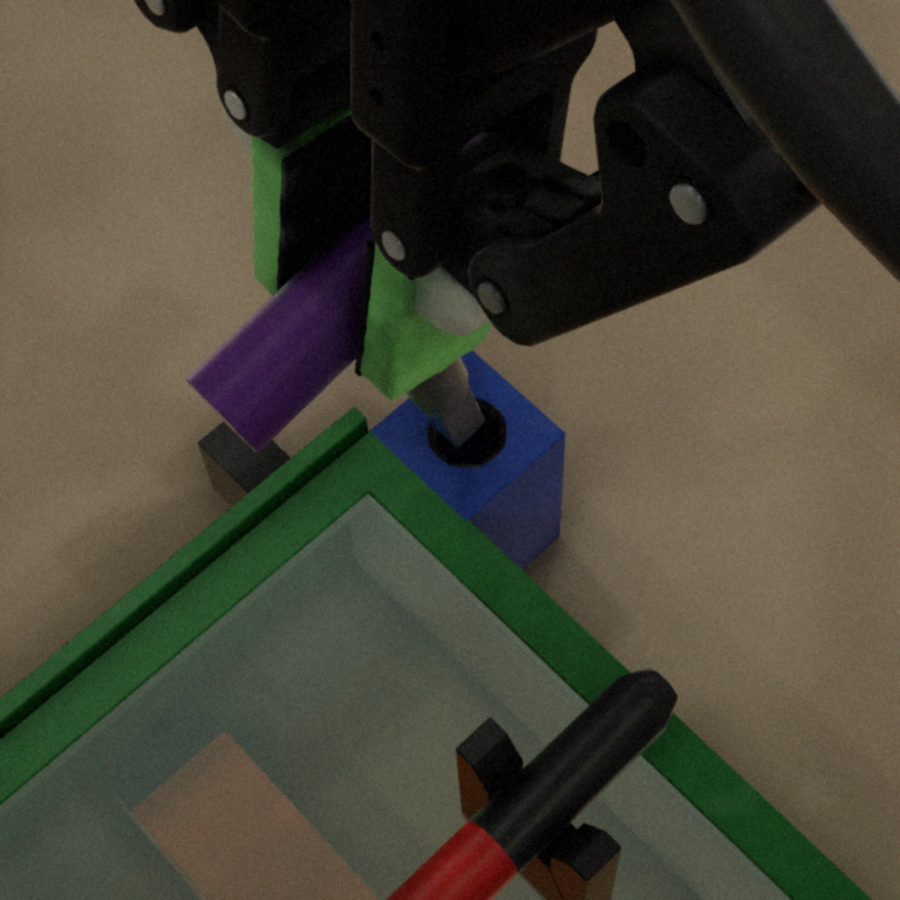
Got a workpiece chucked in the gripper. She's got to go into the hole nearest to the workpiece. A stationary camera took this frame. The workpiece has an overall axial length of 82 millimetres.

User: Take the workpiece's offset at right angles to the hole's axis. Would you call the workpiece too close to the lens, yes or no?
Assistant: Yes
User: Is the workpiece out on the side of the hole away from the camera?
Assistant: No
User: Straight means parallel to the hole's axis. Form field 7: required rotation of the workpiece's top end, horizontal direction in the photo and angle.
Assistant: Right, 9°
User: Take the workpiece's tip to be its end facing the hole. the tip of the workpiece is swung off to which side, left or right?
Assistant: right
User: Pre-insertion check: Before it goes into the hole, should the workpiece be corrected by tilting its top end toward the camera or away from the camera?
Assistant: Its top end should be tilted 7° away from the camera.
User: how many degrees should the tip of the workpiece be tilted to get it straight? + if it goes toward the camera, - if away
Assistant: +7°
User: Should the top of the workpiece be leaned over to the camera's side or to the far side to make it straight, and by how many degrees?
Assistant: To the far side, 7 degrees.
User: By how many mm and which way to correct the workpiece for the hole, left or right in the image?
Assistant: 1.3 mm right
